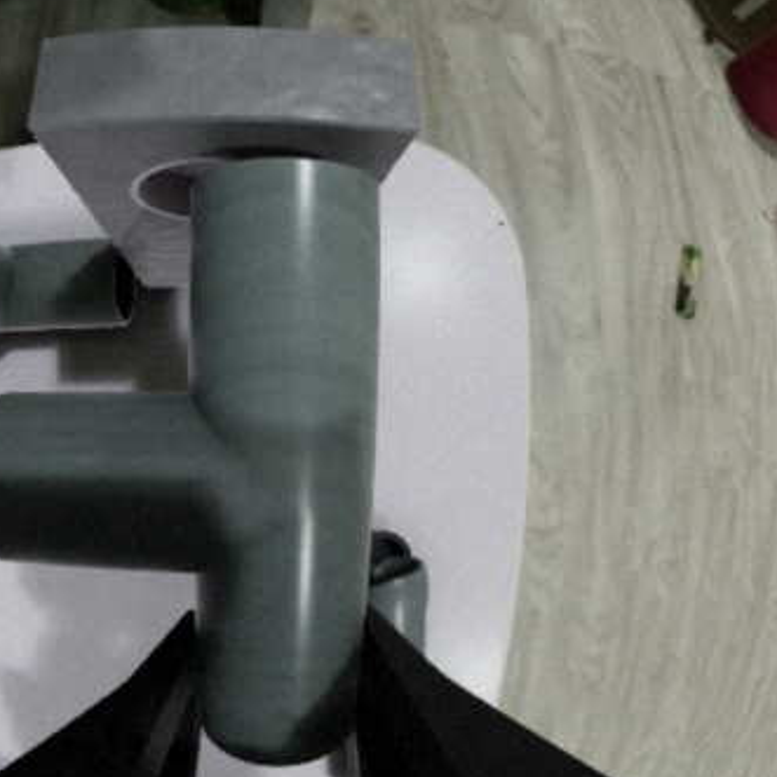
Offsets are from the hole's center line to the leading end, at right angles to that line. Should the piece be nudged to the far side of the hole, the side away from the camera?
Yes

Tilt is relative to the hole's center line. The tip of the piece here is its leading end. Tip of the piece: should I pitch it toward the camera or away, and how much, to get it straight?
Away, 7°

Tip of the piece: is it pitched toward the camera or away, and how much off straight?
Toward, 7°

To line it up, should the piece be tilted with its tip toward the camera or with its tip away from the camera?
Tilt it 7° with its tip away from the camera.

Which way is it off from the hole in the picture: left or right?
Right
